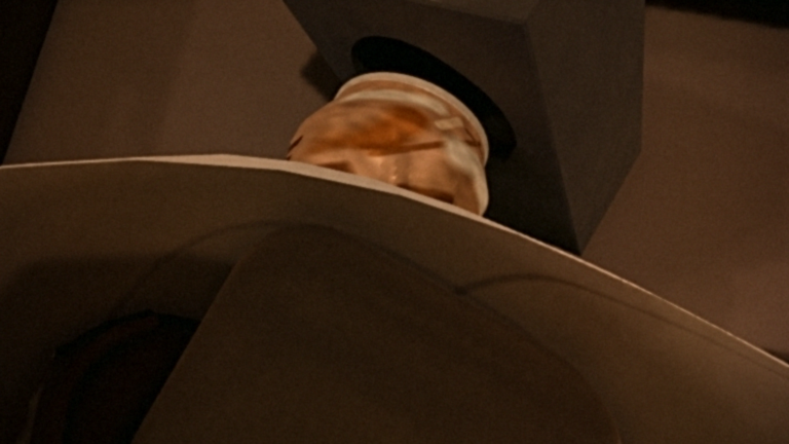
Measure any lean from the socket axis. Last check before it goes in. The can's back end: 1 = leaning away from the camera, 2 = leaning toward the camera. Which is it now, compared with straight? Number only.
2
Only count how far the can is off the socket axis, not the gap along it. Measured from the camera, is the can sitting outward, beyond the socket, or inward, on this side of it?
Inward
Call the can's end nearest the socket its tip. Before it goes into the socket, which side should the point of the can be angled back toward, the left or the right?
It should be angled back toward the right.
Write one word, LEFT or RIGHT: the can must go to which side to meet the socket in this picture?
RIGHT
